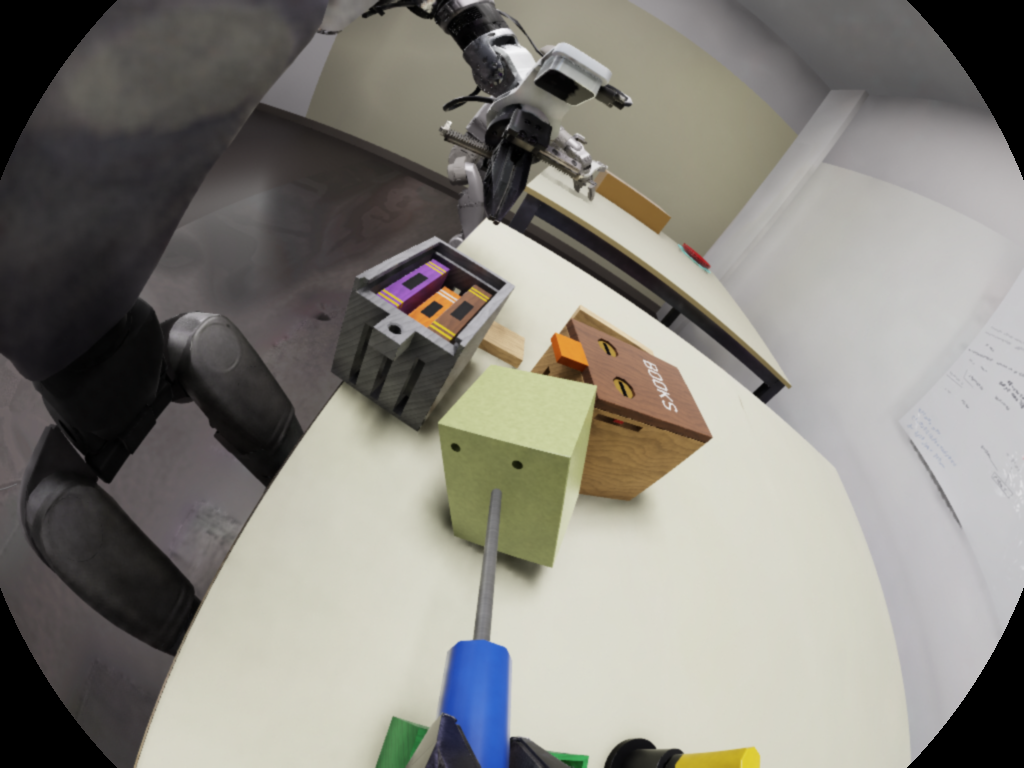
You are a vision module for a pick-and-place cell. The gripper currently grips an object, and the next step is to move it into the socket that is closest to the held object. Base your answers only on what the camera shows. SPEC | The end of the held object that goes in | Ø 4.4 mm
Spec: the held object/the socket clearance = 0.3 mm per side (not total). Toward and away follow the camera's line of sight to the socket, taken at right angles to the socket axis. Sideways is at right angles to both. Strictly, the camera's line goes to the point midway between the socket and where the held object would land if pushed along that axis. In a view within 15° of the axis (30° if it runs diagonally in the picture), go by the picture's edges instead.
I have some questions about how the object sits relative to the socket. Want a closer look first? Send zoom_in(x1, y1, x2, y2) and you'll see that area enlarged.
zoom_in(440, 440, 560, 560)
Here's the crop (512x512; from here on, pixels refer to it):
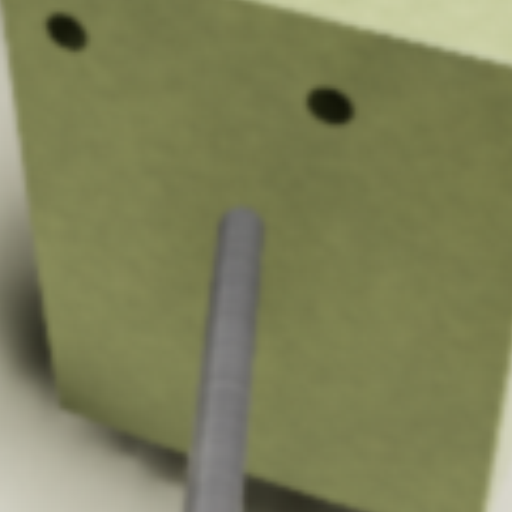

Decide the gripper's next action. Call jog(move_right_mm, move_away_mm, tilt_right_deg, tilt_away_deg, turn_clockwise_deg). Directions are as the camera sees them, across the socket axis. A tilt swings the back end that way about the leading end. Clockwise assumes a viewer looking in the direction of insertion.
jog(2.2, -2.8, -13, 20, 0)

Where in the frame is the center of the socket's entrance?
(330, 106)

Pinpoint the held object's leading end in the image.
(242, 217)

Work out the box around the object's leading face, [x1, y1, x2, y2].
[220, 199, 263, 234]

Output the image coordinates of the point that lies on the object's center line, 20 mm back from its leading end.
(229, 343)

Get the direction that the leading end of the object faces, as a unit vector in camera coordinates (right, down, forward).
[0.02, -0.30, 0.95]

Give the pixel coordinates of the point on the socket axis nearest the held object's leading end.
(271, 212)

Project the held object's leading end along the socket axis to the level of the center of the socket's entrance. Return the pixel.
(302, 112)
